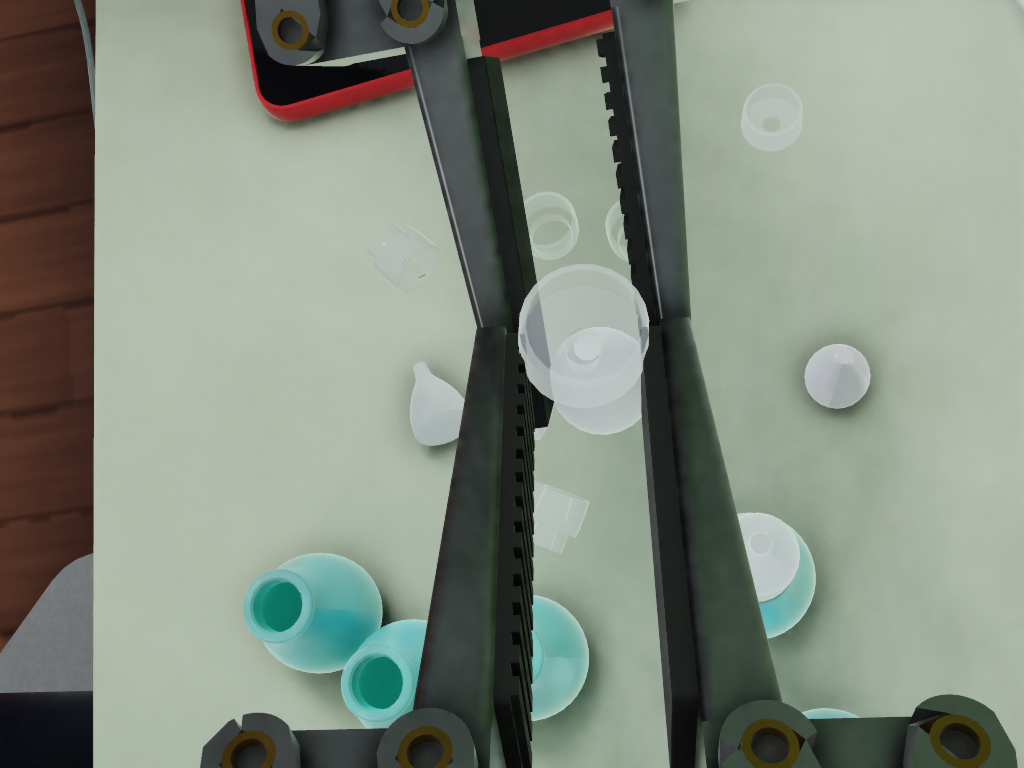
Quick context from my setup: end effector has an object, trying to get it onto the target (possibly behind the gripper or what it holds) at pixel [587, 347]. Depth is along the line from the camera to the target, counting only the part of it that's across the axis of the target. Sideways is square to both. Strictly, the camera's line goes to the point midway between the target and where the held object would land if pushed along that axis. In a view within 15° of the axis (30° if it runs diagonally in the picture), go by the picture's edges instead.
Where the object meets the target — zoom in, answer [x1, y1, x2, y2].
[530, 320, 650, 440]
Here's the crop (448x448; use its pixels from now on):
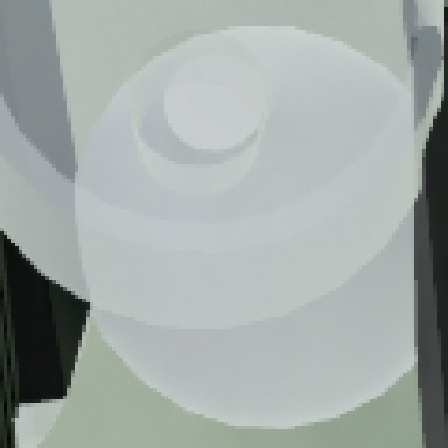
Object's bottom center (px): [198, 139]
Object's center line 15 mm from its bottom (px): [200, 30]
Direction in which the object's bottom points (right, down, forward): [0.05, 0.26, 0.96]
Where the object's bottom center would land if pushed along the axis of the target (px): [219, 188]
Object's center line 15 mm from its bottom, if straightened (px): [153, 38]
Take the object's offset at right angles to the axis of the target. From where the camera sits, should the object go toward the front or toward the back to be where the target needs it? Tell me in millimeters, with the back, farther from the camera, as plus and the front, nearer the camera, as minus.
+4 mm
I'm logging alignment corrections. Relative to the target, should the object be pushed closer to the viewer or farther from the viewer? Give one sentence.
It should be pushed farther from the viewer.
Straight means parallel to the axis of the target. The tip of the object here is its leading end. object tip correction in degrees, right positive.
7
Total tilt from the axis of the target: 7°
